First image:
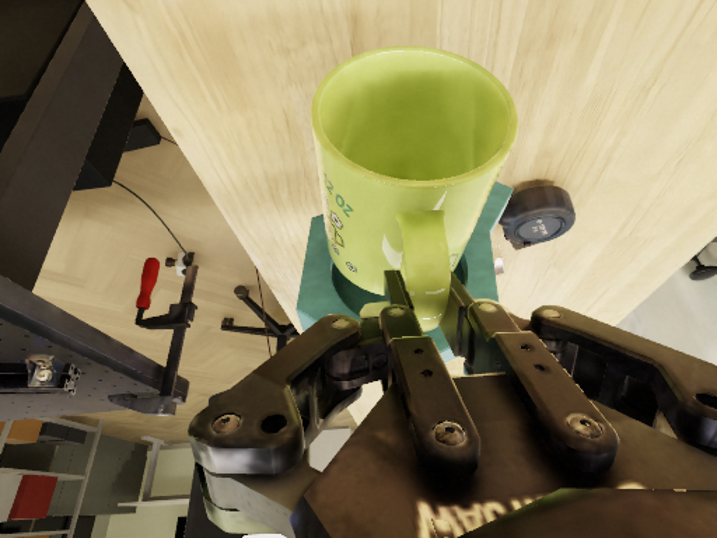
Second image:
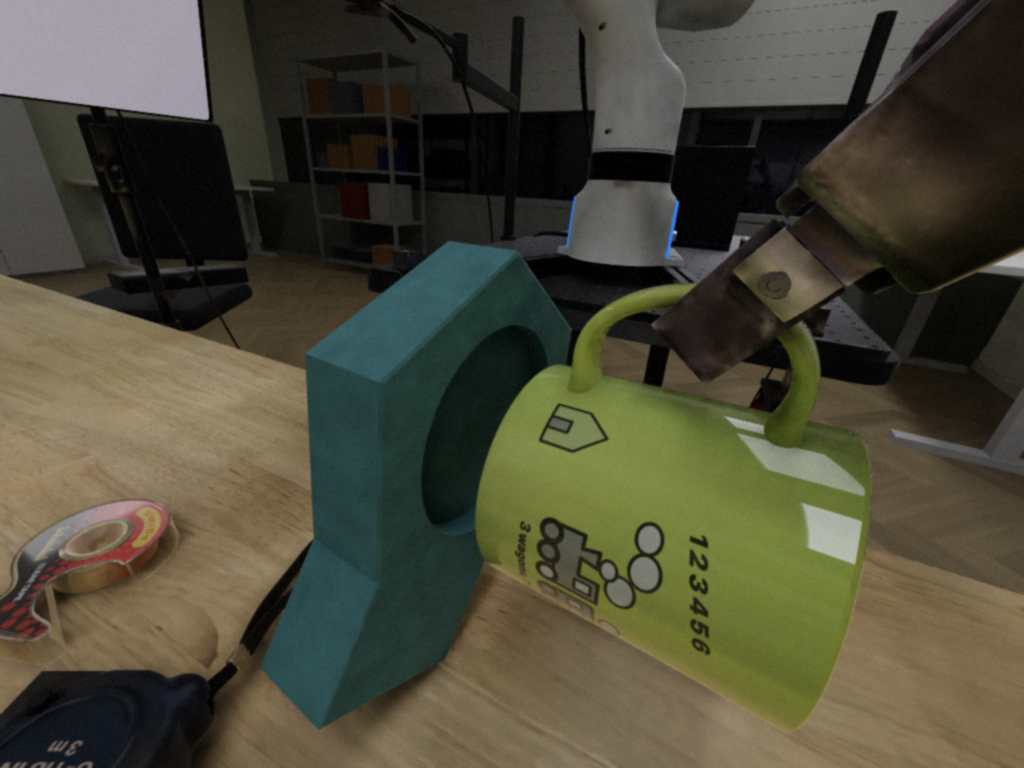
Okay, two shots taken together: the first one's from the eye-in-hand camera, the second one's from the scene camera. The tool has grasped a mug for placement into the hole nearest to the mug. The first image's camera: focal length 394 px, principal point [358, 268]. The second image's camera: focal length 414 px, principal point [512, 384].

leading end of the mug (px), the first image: [394, 236]
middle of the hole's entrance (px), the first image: [398, 265]
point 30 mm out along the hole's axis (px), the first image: [403, 238]
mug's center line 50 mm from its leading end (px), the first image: [402, 181]
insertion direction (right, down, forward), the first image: [0.01, 0.52, 0.85]
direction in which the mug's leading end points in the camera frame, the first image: [-0.01, 0.49, 0.87]
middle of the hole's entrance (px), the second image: [497, 431]
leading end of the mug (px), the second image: [536, 464]
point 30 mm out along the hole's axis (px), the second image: [562, 457]
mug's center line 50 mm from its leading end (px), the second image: [659, 511]
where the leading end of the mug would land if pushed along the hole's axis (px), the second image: [500, 449]
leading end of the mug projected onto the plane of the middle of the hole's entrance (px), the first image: [392, 252]

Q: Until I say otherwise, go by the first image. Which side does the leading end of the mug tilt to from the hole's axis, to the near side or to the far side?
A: far side

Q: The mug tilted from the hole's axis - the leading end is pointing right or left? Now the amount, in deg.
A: left, 1°

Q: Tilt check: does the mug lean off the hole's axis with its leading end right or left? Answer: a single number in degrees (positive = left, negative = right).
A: 1

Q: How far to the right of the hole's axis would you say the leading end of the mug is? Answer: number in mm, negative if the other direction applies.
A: -5

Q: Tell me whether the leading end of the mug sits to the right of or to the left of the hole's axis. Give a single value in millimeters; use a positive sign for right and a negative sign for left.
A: -5

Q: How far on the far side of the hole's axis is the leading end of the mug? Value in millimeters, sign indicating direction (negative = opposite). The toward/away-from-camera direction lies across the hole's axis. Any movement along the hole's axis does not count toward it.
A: 10

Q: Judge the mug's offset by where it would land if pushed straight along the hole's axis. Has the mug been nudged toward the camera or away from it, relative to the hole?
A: Away from it

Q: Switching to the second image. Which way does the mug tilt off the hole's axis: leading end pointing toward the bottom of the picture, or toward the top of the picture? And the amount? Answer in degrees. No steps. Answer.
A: down, 1°
